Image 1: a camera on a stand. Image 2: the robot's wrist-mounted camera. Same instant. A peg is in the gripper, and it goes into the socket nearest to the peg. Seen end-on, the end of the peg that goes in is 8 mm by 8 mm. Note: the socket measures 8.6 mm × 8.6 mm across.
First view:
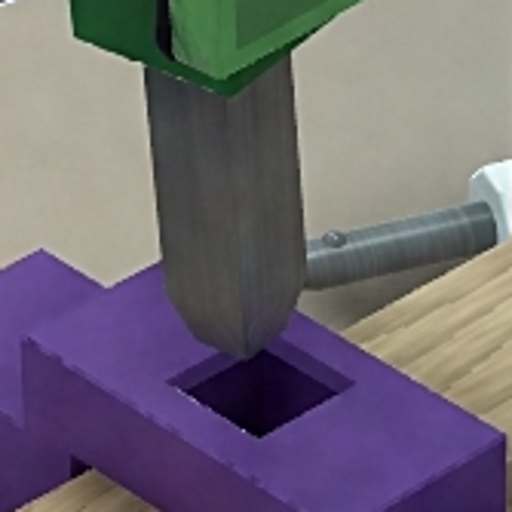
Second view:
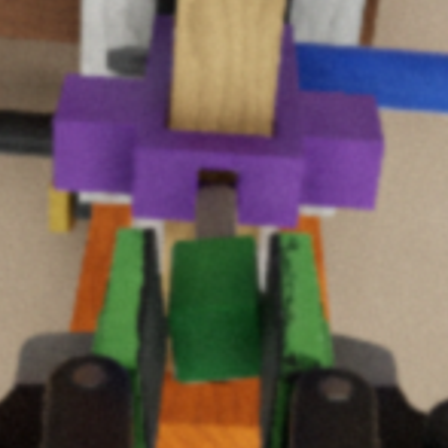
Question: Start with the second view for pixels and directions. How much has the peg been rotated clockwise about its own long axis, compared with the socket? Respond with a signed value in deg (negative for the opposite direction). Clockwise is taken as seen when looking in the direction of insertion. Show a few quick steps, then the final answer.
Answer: Across its leading end, its midline runs from (202, 196) to (230, 194)
Matched to the socket, that would run from (202, 194) to (230, 195)
So it's rolled about 9° counterclockwise
=> -9
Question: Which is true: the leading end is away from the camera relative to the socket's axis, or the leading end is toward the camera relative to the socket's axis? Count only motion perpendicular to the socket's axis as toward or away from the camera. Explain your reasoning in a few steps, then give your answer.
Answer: The second view: leading end at (216, 195), socket at (217, 189)
The first view: leading end at (241, 336), socket at (261, 382)
Let g be the gap along the axis, d the offset away from the second view's camera, and s the offset to the right in the second view
s ≈ 0.0 mm
In the second view it looks 1.2 mm out along the axis: 0.54 g + 0.84 d = 1.2
In the first view it looks 3.6 mm out along the axis: 0.81 g + 0.41 d + 0.41 s = 3.6
Solving: g = 5.5 mm, d = -2.1 mm
=> Toward
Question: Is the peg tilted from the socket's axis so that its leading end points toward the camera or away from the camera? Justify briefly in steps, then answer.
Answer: Leading end at (216, 195)
50 mm back along its center line: (217, 341)
If it were straight, that would be at (211, 354)
The difference has a component of 12.8 px toward the camera
At about 4.5 px/mm, that's 12.8 / 4.5 = 2.8 mm
Its back end leans asin(2.8 / 50) = 3° that way, so its leading end points away from the camera
=> Away
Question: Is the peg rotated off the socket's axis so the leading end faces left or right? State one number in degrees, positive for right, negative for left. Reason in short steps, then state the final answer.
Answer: Leading end at (216, 195)
50 mm back along its center line: (217, 341)
If it were straight, that would be at (211, 354)
The difference has a component of 5.5 px right
At about 5.84 px/mm, that's 5.5 / 5.84 = 0.9 mm
Its back end leans asin(0.9 / 50) = 1° that way, so its leading end points left
=> -1
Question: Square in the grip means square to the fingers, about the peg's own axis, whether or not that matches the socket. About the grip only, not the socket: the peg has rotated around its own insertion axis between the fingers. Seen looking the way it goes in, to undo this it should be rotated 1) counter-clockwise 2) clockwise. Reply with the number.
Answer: 2
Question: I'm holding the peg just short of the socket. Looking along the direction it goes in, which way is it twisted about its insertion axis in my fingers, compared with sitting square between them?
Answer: Counterclockwise
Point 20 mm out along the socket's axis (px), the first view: (257, 165)
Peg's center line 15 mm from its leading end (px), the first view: (227, 174)
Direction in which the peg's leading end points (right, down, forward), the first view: [0.03, 0.80, 0.60]
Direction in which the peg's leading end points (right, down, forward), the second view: [-0.05, -0.46, 0.89]
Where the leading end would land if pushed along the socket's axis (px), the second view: (217, 181)
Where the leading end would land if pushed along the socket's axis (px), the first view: (242, 394)
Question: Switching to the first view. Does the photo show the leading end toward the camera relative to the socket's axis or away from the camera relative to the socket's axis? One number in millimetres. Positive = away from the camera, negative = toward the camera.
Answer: -1.5
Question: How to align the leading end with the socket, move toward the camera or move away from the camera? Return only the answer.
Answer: Away
